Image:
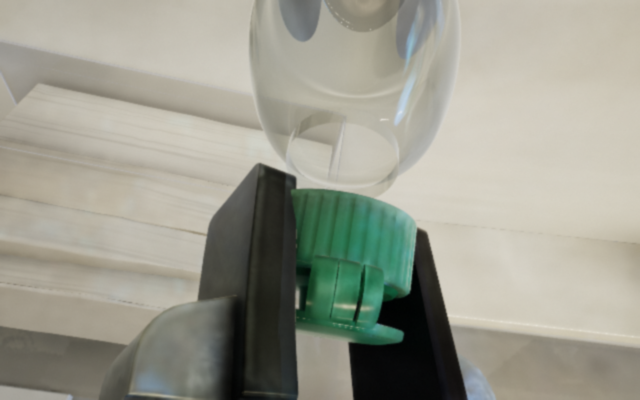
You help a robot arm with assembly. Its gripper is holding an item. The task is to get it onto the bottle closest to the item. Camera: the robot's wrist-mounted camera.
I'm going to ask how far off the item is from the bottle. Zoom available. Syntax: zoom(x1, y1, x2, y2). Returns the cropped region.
zoom(190, 40, 520, 370)
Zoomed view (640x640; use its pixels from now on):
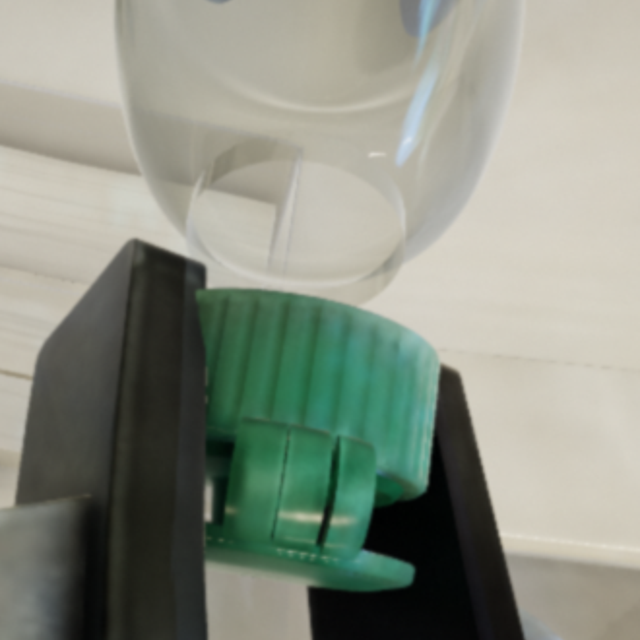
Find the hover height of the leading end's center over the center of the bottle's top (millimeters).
15.4
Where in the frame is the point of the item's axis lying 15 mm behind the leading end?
(263, 498)
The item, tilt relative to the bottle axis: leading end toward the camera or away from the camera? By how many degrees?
20° toward
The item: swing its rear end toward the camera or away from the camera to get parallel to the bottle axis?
toward
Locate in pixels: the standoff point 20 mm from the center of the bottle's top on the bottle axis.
(280, 366)
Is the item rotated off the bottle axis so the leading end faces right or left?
right
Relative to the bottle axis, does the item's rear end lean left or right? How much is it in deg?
3° left
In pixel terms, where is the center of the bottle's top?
(296, 219)
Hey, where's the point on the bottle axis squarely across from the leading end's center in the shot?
(285, 328)
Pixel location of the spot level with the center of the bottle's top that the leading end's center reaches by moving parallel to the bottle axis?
(298, 238)
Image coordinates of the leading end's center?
(287, 346)
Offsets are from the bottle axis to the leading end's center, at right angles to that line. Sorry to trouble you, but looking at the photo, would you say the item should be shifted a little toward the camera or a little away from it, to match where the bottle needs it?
toward
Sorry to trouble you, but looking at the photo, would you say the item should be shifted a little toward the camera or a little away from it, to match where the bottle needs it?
toward
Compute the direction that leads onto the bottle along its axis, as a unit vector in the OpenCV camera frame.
[0.11, -0.76, 0.64]
